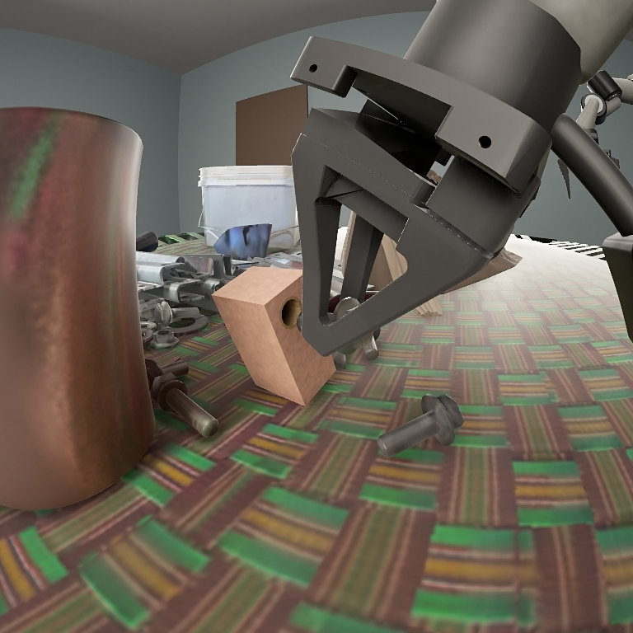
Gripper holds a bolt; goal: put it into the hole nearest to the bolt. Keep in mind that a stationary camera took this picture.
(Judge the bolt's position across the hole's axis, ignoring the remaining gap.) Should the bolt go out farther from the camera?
No

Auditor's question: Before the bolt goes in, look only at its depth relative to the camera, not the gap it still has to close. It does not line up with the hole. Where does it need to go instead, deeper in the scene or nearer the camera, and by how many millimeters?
Nearer the camera, 7.0 mm

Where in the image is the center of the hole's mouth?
[291, 312]

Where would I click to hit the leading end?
[301, 321]

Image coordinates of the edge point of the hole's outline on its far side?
[300, 314]

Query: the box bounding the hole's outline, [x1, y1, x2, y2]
[281, 299, 300, 326]

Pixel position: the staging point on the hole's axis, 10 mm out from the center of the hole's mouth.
[307, 316]

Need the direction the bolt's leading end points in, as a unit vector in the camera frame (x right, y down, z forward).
[-0.78, -0.06, 0.63]

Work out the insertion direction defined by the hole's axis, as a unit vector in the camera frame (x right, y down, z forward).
[-0.78, -0.15, 0.61]

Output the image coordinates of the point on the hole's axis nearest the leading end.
[293, 313]

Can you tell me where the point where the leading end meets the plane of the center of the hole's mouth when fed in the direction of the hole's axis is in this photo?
[299, 321]
